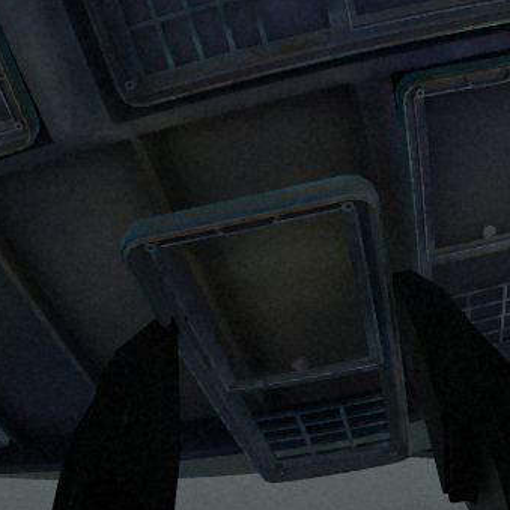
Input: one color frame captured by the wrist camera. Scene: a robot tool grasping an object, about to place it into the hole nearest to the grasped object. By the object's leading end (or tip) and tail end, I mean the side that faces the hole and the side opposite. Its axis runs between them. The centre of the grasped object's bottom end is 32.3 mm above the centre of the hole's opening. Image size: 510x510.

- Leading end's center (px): x=302, y=365
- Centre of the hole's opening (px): x=306, y=295
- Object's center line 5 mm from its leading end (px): x=303, y=380
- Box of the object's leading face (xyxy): [118, 165, 408, 466]
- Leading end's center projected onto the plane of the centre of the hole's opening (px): x=294, y=289
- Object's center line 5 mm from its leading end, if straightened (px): x=303, y=379
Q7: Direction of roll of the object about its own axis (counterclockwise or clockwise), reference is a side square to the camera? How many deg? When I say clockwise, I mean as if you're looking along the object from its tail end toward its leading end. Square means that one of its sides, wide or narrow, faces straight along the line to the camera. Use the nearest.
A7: Counterclockwise, 8°
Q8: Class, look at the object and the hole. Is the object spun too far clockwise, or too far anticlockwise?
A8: clockwise
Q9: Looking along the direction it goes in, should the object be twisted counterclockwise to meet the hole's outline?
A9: Yes.
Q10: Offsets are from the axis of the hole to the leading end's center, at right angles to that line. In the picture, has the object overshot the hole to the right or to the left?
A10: It has overshot to the left.
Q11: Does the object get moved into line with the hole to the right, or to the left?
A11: right
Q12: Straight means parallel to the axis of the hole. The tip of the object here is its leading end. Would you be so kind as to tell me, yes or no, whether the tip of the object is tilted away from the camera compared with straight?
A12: No
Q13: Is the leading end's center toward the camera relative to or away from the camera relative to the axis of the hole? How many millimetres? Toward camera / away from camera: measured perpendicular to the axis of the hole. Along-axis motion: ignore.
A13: Toward, 3.1 mm
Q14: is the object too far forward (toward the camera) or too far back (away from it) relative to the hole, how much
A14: too far forward, 3.1 mm
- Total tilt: 5°
